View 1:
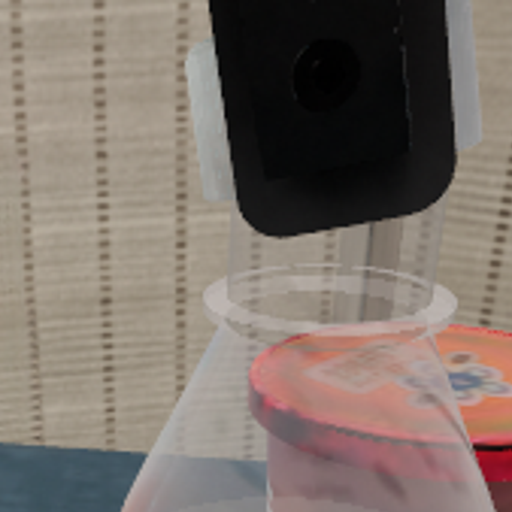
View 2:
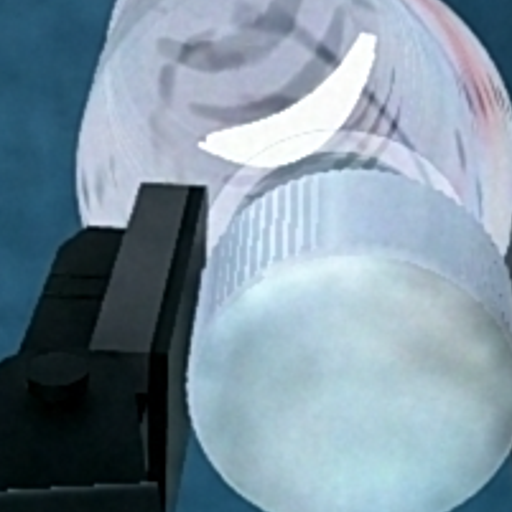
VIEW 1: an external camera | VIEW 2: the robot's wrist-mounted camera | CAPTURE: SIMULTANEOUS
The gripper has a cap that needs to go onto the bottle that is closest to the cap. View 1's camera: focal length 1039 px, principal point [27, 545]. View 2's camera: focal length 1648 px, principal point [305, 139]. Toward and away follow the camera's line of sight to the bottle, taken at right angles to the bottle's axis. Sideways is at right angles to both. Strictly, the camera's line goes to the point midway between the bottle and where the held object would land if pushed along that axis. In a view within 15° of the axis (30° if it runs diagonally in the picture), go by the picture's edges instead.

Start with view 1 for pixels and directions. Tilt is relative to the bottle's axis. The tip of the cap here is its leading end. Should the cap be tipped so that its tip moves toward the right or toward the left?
Its tip should move toward the left.
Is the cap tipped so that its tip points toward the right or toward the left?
Its tip points toward the right.
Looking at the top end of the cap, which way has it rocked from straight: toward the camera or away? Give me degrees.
Away from the camera, 6.3°
